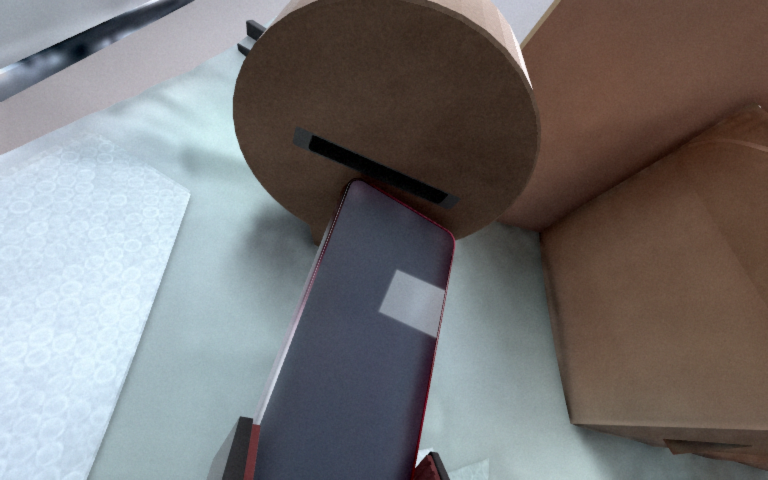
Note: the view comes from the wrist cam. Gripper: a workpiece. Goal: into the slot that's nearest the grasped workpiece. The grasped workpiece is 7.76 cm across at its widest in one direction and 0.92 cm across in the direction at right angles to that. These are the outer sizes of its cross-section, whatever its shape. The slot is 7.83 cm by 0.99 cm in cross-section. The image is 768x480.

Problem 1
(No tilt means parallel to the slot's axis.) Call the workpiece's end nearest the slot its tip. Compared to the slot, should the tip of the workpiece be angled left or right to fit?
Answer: Left.
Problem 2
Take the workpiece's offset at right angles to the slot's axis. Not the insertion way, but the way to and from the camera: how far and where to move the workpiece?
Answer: 21.8 mm closer to the camera
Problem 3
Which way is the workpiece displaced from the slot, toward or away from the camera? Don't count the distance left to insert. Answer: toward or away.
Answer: away
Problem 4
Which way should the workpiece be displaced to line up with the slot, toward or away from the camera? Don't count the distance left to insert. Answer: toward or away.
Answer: toward
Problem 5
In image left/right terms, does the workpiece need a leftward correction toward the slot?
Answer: Yes
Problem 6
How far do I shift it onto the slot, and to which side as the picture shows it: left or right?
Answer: 16.1 mm to the left
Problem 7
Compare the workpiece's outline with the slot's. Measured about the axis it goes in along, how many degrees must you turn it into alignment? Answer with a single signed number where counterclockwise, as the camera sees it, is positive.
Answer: +11 degrees
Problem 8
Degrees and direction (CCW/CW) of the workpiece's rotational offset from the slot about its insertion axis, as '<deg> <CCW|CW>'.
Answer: 11 CW
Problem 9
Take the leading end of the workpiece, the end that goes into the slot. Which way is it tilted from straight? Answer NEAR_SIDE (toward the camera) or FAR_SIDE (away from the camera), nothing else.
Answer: NEAR_SIDE
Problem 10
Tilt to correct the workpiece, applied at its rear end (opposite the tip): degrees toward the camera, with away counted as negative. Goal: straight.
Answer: 10°
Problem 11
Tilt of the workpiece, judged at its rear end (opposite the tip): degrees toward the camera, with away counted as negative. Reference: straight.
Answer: -10°
